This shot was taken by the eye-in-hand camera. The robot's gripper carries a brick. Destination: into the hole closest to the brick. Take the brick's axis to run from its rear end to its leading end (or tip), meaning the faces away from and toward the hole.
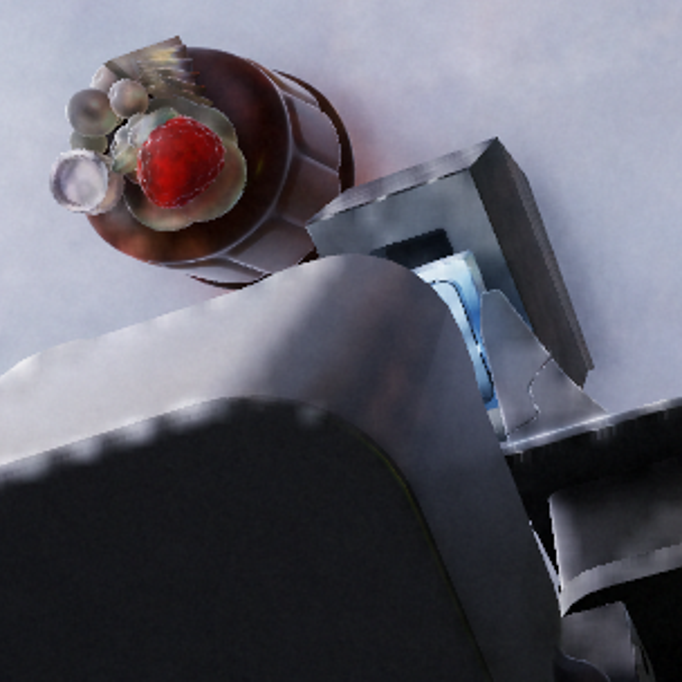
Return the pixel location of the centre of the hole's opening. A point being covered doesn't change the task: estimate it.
[435, 309]
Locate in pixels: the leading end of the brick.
[461, 330]
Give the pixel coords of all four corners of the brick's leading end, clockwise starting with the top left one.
[400, 273], [471, 248], [522, 387], [452, 409]
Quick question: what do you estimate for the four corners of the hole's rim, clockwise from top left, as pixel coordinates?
[367, 251], [443, 227], [501, 367], [427, 387]
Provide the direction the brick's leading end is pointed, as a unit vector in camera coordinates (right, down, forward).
[0.11, -0.18, 0.98]
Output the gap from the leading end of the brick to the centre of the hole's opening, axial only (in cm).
0.49 cm
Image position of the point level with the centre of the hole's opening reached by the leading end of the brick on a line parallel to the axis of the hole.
[467, 321]
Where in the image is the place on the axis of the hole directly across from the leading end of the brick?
[429, 318]
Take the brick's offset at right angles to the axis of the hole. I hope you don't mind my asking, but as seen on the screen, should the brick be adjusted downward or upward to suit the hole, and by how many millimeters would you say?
Upward, 2.1 mm
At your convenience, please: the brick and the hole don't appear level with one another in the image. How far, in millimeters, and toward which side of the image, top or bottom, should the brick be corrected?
Toward the top, 2.1 mm
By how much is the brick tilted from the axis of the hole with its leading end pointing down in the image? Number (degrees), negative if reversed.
11
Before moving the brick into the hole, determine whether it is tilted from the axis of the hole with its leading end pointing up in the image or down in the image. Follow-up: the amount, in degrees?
down, 11 degrees
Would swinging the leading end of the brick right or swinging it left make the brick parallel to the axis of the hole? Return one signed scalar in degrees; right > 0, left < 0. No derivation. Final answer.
5
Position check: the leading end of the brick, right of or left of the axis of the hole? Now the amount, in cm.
right, 0.71 cm
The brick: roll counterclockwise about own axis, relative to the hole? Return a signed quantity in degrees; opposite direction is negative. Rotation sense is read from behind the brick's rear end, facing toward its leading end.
0
